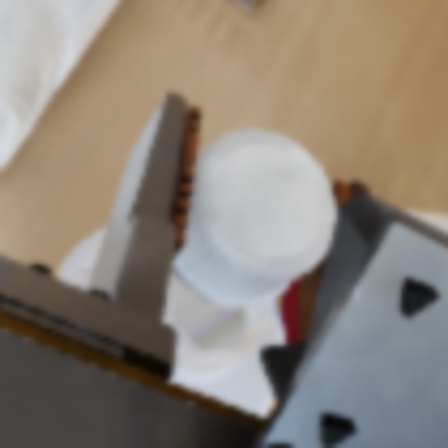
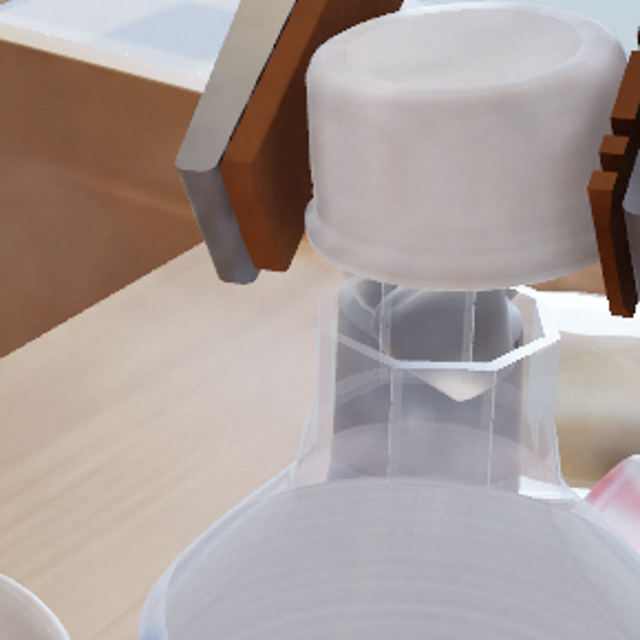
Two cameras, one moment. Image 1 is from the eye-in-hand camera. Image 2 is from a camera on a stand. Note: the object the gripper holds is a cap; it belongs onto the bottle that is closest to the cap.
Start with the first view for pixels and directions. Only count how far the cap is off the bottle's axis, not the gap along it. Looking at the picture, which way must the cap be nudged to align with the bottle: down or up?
Down
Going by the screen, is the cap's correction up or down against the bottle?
The correction is down on the screen.
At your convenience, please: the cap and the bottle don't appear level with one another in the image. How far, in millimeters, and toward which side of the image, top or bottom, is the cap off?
Toward the top, 9.8 mm
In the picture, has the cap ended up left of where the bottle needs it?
Yes
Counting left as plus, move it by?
-3.0 mm
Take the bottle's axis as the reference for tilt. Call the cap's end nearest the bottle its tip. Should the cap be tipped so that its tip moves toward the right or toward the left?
Its tip should move toward the right.
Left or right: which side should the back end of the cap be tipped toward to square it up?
Left
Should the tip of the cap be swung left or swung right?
It should be swung right.
